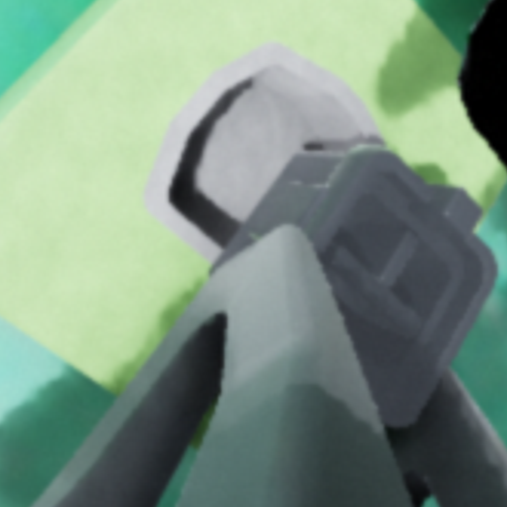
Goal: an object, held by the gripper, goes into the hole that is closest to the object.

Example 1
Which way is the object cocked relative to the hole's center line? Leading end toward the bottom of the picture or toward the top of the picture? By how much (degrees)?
0 degrees

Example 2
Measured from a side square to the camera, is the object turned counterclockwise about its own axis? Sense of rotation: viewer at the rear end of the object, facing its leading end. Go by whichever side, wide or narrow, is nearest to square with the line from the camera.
No

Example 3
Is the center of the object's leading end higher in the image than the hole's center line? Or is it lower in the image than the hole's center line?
Lower

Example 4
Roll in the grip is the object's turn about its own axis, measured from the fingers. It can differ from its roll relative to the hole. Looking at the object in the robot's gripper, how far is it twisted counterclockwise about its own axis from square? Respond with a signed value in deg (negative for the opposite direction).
1

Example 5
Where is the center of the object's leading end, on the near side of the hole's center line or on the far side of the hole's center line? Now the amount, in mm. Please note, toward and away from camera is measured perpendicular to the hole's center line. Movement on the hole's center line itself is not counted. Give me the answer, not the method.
7 mm to the far side

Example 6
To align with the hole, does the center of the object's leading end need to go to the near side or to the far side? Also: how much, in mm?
7 mm to the near side

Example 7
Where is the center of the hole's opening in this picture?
[284, 183]

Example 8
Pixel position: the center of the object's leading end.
[309, 260]

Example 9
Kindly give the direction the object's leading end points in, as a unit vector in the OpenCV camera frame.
[-0.52, 0.05, 0.85]

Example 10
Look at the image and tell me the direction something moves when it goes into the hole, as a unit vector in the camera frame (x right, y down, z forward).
[-0.52, 0.04, 0.85]

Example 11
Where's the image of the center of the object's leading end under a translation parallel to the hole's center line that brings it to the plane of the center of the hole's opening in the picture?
[302, 257]

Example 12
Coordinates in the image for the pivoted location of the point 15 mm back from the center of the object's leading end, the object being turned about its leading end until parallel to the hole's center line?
[361, 277]
